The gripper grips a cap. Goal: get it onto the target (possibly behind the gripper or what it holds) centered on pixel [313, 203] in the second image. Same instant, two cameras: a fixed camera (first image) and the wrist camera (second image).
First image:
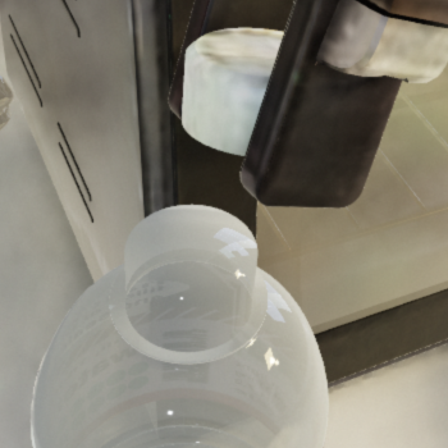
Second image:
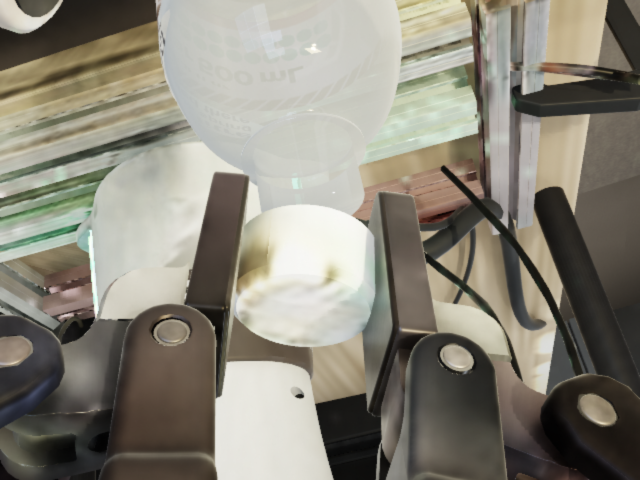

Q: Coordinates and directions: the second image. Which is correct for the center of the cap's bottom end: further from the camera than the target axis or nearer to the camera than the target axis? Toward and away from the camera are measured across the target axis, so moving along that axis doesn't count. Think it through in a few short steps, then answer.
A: The second image: leading end at (307, 251), target at (313, 203)
The first image: leading end at (258, 124), target at (192, 250)
Let g be the gap along the axis, d the offset away from the second image's camera, and s the offset to the right in the second image
s ≈ -3.0 mm
In the second image it looks 8.8 mm out along the axis: 0.85 g + 0.53 d + 0.01 s = 8.8
In the first image it looks 23.0 mm out along the axis: 0.67 g - 0.46 d - 0.58 s = 23.0
Solving: g = 20.5 mm, d = -16.3 mm
Final answer: Nearer
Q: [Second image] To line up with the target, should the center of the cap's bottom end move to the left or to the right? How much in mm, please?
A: 3.0 mm right
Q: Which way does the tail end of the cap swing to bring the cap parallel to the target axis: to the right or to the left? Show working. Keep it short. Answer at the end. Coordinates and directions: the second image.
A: Leading end at (307, 251)
10 mm back along its center line: (304, 294)
If it were straight, that would be at (315, 298)
The difference has a component of 10.4 px to the left
At about 5.43 px/mm, that's 10.4 / 5.43 = 1.9 mm
Its tail end leans asin(1.9 / 10) = 11° that way, so its leading end points to the right
Final answer: Right
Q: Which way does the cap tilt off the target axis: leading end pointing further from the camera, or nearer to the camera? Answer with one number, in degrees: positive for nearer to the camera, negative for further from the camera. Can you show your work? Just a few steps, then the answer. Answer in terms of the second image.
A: Leading end at (307, 251)
10 mm back along its center line: (304, 294)
If it were straight, that would be at (315, 298)
The difference has a component of 4.0 px nearer to the camera
At about 2.25 px/mm, that's 4.0 / 2.25 = 1.8 mm
Its tail end leans asin(1.8 / 10) = 10° that way, so its leading end points further from the camera
Final answer: -10
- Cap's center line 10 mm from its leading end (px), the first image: (263, 72)
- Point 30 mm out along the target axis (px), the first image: (197, 125)
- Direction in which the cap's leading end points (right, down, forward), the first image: [-0.14, 0.89, 0.44]
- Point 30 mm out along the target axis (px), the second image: (336, 324)
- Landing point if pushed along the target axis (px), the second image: (291, 165)
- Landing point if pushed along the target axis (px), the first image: (249, 205)
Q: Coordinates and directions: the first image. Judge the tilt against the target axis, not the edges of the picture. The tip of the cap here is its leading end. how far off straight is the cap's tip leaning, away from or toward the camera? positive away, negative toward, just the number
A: -15°
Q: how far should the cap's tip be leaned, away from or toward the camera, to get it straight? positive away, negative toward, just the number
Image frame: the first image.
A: +15°
